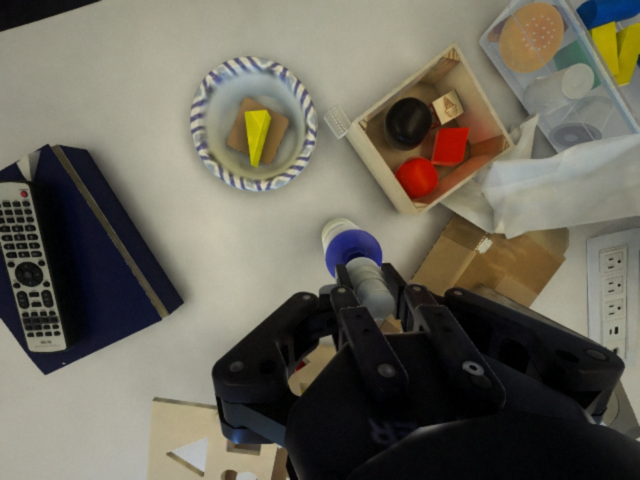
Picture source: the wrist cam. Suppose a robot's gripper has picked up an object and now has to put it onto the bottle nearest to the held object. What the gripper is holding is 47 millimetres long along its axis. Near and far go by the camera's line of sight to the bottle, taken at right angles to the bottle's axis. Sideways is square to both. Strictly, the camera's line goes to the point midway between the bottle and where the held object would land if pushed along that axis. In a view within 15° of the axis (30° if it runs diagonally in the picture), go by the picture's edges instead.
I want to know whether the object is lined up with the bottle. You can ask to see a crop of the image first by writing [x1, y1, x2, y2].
[310, 240, 410, 340]
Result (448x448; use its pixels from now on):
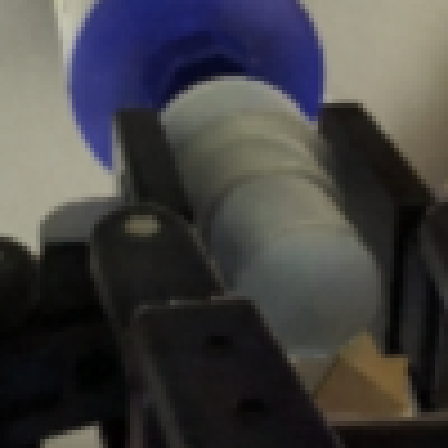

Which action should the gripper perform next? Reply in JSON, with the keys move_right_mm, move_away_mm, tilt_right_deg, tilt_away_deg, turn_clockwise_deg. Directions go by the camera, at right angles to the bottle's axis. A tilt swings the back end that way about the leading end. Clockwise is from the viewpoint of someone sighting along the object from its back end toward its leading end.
{"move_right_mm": 2.2, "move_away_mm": -1.7, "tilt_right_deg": 0, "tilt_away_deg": 0, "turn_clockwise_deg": 0}

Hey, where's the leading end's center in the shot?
(229, 159)

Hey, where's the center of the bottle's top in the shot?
(212, 106)

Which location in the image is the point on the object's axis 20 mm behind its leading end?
(255, 205)

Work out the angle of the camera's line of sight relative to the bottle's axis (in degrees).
18.8 degrees

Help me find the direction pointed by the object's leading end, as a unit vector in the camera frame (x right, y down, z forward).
[-0.02, -0.18, 0.98]

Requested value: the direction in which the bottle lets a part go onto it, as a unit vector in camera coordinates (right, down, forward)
[-0.02, -0.18, 0.98]

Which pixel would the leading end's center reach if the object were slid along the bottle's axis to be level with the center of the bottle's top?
(206, 120)

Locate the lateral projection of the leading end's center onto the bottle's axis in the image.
(236, 144)
